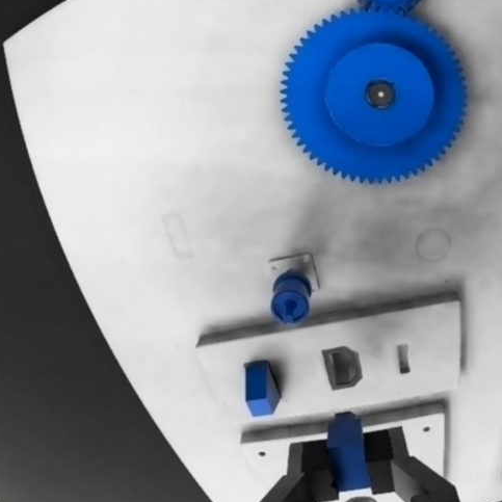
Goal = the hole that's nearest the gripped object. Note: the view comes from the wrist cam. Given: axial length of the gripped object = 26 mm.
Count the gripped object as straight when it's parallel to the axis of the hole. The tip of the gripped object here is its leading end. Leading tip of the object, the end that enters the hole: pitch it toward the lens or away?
Toward the lens
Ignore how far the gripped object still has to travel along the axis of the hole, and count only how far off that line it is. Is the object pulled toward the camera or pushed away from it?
pushed
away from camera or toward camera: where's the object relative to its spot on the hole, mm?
away from camera, 9.4 mm
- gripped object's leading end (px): (348, 428)
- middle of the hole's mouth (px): (343, 368)
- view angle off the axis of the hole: 39°
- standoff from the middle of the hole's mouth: 27.4 mm
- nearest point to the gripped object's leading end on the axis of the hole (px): (347, 412)
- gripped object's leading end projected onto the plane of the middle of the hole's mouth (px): (344, 384)
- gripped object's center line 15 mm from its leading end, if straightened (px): (351, 457)
